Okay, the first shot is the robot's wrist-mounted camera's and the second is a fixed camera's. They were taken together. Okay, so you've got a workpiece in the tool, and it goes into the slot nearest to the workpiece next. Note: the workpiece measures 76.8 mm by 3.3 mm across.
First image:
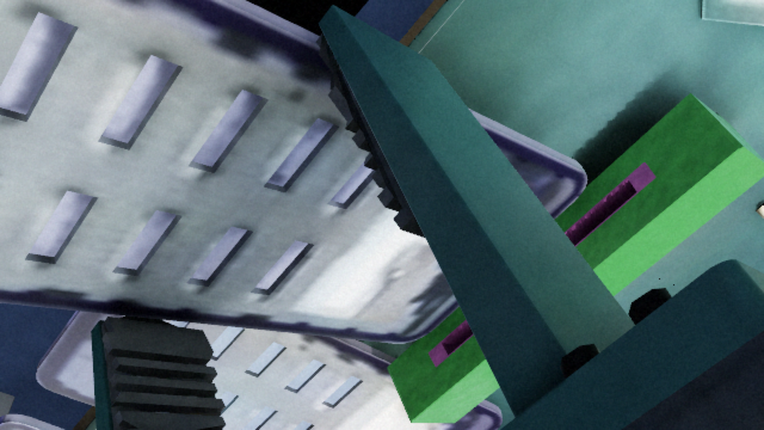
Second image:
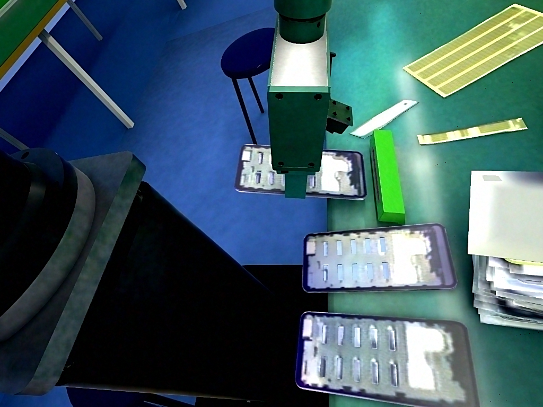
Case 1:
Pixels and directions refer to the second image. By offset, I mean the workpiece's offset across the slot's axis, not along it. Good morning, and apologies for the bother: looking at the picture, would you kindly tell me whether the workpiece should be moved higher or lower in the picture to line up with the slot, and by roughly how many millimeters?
Higher, by 2.8 mm
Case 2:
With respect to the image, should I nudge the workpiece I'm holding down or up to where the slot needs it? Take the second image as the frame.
up
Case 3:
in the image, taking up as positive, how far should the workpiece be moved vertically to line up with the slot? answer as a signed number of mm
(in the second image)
+2.8 mm
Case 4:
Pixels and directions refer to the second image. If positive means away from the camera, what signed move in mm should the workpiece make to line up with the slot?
-0.7 mm
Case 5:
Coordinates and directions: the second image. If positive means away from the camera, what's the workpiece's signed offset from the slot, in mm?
+0.7 mm
